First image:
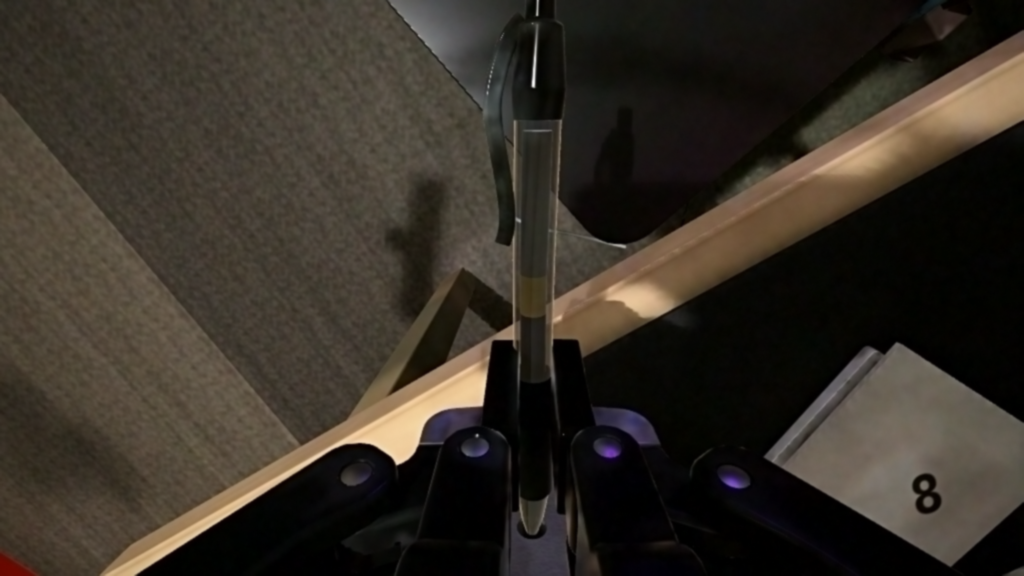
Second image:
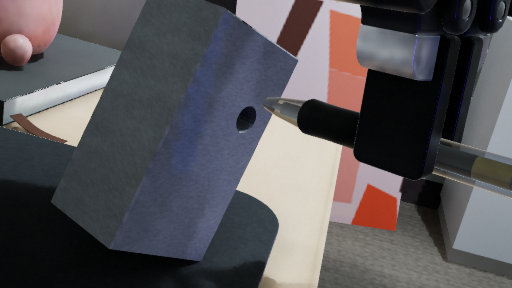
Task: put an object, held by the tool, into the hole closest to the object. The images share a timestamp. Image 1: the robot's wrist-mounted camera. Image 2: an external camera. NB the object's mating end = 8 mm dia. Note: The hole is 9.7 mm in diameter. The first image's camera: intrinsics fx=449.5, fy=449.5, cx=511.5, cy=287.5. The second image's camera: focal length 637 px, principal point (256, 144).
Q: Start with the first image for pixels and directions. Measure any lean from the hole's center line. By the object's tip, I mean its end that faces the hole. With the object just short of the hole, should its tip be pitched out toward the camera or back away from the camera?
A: Out toward the camera

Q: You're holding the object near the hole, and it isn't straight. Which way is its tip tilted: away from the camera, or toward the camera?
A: away

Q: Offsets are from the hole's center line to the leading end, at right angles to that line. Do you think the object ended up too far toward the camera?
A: Yes

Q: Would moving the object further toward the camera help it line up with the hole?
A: No

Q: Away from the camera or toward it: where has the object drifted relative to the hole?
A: Toward it
